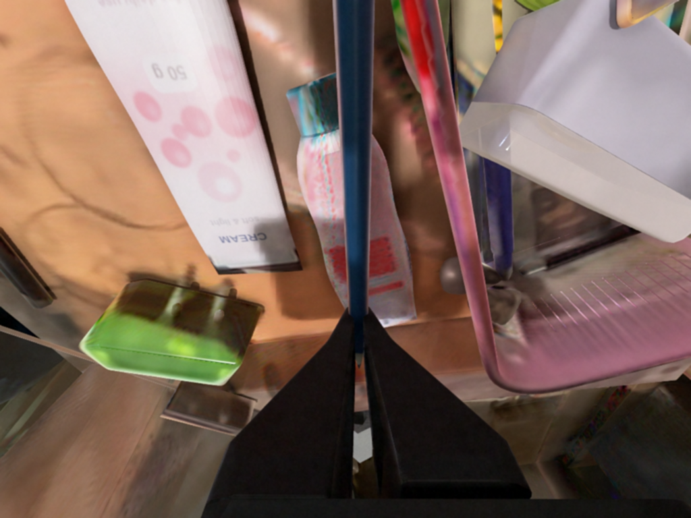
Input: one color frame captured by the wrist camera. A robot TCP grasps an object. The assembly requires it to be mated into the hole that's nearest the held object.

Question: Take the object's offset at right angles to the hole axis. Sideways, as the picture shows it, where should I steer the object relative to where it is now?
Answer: Further left
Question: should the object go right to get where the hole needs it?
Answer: no
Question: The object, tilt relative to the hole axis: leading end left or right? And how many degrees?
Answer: left, 1°
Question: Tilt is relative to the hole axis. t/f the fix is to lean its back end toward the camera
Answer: false
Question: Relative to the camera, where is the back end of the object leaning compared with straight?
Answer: Toward the camera
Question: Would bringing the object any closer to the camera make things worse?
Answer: Yes
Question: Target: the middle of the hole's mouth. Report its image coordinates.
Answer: (359, 417)
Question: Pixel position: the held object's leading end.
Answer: (359, 367)
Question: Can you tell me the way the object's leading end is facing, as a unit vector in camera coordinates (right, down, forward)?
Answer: [0.04, 0.79, 0.61]
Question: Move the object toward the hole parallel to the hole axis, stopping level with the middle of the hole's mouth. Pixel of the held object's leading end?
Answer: (361, 419)
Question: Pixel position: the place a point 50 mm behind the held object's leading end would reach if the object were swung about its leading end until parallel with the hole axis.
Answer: (355, 293)
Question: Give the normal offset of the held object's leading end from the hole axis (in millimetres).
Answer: 2.3 mm
